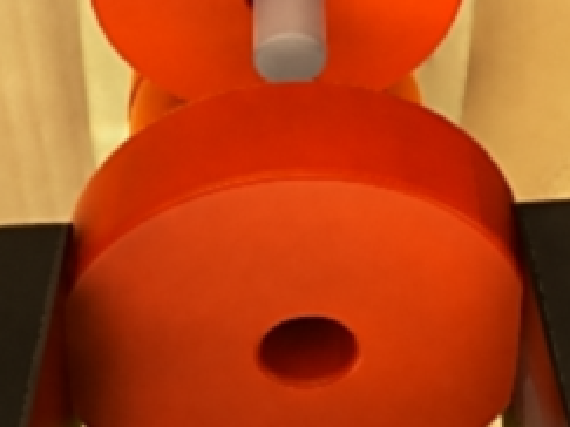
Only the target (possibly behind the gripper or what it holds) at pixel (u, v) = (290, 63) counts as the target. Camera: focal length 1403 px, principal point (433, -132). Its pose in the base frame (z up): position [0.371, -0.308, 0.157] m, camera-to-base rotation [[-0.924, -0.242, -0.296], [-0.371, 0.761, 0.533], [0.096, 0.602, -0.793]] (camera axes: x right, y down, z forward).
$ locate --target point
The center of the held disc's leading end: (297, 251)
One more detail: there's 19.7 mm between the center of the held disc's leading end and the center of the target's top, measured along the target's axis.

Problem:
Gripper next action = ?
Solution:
Swing the held disc's back end 6 deg away from the camera, pivoting on its leading end. Shift the held disc 2.1 mm towards the camera. Then push it straight on.
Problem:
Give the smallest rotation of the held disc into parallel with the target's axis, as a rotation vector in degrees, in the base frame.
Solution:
[-5, -2, 0]
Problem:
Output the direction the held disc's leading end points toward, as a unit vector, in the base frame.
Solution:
[-0.04, 0.09, -1.00]
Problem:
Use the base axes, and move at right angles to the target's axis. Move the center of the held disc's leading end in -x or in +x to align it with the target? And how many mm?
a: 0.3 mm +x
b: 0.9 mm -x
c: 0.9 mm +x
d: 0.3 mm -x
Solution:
c
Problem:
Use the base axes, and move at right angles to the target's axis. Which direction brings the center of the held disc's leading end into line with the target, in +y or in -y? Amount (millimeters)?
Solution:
1.9 mm -y
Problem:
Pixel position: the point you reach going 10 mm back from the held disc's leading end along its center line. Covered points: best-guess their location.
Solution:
(298, 350)
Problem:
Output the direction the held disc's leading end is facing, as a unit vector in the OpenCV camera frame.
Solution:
[-0.09, -0.52, 0.85]
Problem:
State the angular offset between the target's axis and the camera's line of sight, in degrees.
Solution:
45
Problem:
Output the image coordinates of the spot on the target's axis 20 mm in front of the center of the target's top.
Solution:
(294, 238)
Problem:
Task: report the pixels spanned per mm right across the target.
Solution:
10.9
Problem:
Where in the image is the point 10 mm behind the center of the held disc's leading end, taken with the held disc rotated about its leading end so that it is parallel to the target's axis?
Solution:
(300, 358)
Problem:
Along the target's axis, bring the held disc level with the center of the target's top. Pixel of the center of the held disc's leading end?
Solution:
(293, 78)
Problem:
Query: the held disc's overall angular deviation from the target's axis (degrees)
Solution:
6
